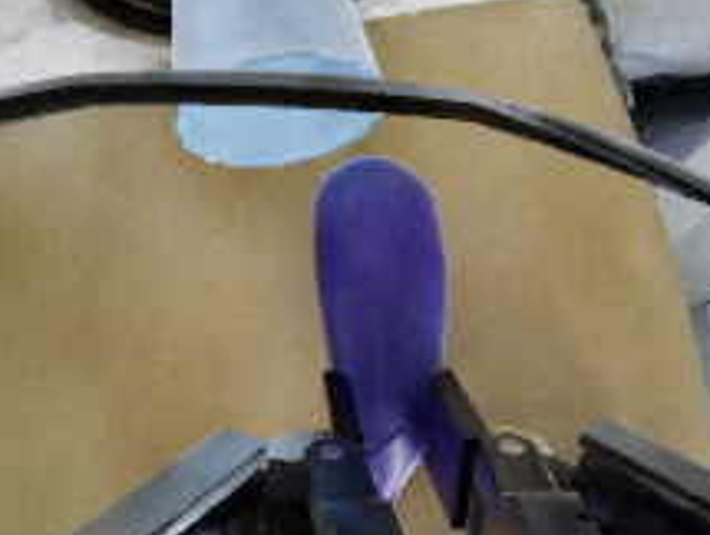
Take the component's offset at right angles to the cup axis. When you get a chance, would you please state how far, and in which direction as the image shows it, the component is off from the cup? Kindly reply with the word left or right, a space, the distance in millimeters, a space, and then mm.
right 18 mm

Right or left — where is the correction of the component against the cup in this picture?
Left

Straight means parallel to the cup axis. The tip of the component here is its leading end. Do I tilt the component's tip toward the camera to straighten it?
No.

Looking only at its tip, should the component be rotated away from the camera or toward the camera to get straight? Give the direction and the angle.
Away from the camera, 10°

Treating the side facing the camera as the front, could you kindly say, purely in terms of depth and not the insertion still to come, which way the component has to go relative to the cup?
Toward the front

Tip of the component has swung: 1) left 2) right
2

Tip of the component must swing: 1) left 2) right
1

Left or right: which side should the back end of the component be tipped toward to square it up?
Right
